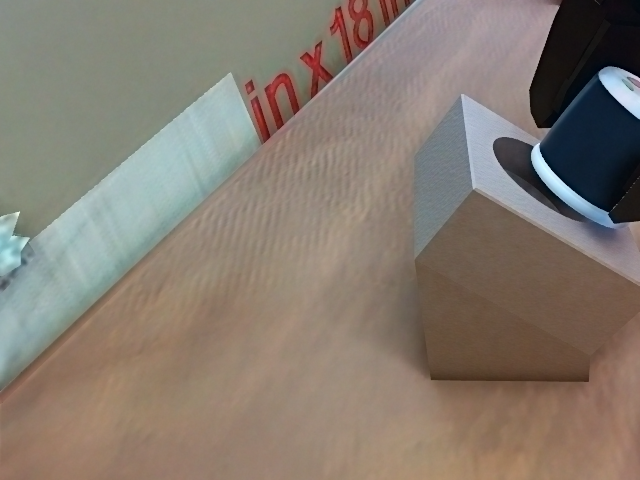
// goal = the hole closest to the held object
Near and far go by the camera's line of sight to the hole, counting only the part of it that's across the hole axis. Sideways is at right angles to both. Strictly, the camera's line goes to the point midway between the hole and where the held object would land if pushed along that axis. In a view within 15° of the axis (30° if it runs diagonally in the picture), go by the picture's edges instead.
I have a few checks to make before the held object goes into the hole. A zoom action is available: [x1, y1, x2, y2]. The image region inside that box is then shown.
[410, 90, 640, 320]
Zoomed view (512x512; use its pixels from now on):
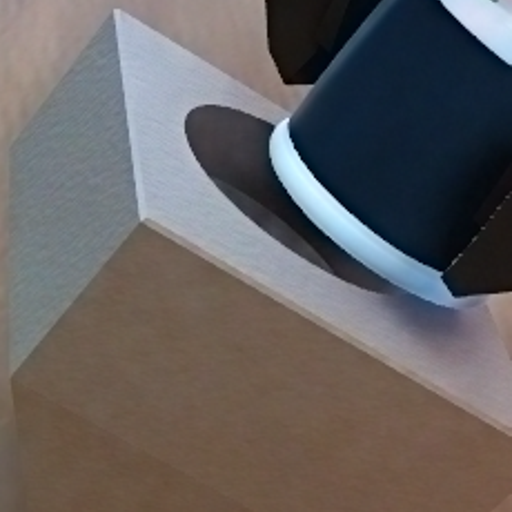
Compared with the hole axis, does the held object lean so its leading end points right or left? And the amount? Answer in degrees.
left, 0.2 degrees
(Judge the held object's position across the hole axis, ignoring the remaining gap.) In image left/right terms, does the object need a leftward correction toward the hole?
Yes
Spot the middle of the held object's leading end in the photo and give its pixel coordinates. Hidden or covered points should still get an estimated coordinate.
(371, 219)
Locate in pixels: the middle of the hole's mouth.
(300, 195)
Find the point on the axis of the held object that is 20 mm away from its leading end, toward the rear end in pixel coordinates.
(489, 94)
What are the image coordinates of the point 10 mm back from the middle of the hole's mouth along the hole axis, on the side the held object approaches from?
(354, 133)
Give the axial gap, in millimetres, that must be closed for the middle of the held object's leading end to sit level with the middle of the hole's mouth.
2.6 mm
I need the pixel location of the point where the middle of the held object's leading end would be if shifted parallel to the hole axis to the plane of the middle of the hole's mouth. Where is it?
(357, 234)
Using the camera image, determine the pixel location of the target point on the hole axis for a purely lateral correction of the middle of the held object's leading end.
(313, 179)
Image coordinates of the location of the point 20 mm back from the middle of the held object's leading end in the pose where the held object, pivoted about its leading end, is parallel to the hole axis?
(488, 94)
